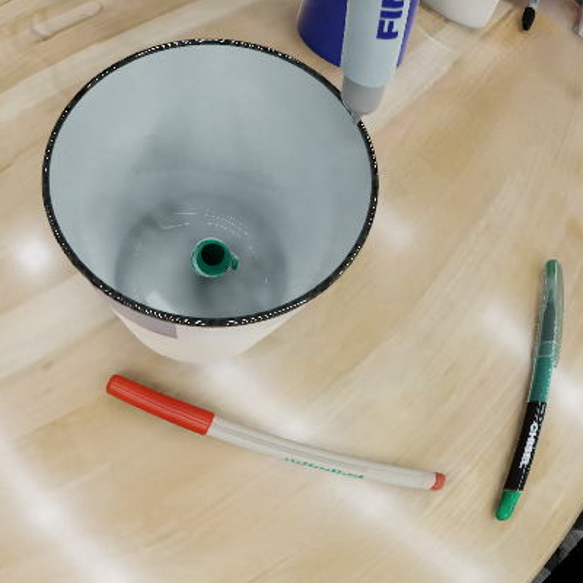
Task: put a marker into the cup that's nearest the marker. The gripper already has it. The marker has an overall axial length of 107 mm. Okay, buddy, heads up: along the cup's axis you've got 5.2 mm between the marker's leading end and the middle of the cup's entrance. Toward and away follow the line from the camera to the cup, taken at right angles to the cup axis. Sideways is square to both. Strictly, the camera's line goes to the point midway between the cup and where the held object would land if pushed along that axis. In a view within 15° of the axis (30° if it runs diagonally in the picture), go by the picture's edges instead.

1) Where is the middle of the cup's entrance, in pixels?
(213, 149)

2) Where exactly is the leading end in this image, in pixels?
(354, 123)

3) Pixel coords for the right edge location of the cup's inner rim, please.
(373, 202)

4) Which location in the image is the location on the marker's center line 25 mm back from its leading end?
(375, 22)

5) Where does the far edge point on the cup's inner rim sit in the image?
(255, 47)

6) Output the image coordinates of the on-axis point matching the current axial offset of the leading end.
(214, 133)

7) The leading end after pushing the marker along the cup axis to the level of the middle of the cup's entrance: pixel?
(347, 138)

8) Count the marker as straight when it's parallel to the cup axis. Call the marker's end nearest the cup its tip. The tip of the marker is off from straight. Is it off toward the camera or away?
toward

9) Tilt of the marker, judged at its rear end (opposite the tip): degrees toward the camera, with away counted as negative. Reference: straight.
-2°

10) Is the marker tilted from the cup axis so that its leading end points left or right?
Right

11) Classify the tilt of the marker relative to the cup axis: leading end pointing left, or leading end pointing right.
Right

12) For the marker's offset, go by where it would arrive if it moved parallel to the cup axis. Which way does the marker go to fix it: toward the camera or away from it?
Toward the camera, 14 mm.

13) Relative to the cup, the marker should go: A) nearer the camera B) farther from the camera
A
